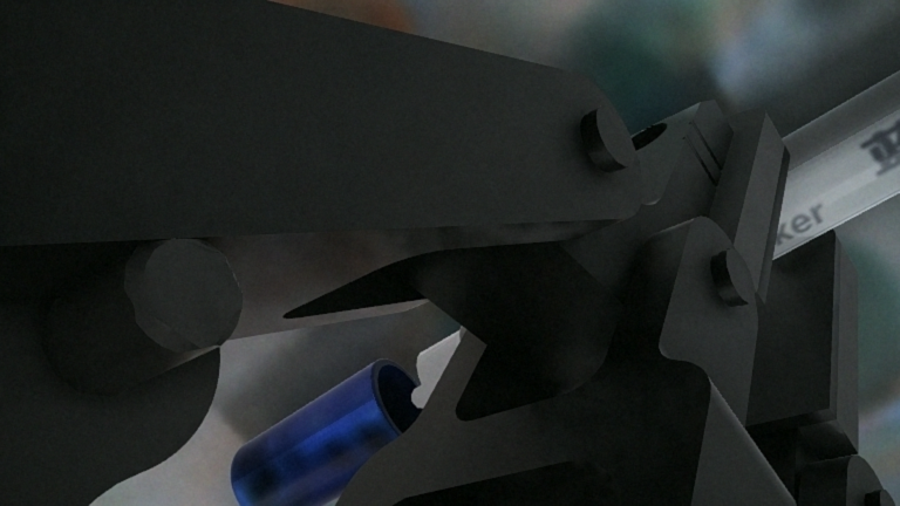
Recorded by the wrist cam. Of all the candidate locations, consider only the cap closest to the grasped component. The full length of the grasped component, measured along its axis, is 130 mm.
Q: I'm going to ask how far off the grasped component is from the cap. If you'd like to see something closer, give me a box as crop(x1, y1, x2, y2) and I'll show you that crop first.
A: crop(320, 330, 490, 500)
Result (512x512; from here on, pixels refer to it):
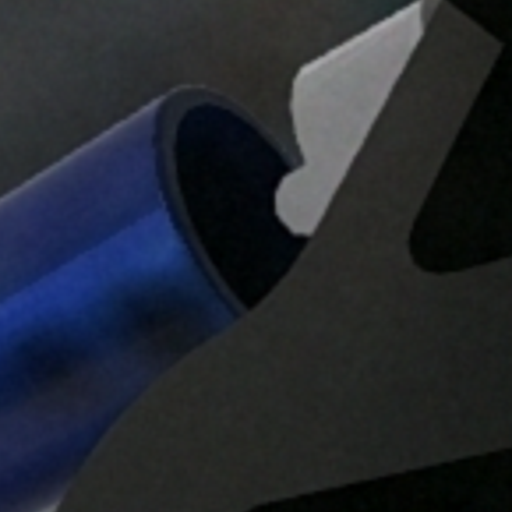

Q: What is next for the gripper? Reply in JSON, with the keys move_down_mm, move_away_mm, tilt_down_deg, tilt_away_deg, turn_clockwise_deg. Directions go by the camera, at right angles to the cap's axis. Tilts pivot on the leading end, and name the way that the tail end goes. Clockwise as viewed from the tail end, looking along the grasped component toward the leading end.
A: {"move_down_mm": -0.4, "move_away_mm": -0.6, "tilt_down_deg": -1, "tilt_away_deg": 0, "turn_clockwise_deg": 0}
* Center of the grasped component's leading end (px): (282, 216)
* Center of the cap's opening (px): (257, 221)
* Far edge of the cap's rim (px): (306, 193)
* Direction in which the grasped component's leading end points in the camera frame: [-0.81, 0.50, 0.31]
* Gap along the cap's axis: 0.11 cm
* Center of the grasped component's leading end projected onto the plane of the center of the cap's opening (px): (266, 225)
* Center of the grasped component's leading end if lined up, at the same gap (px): (273, 211)
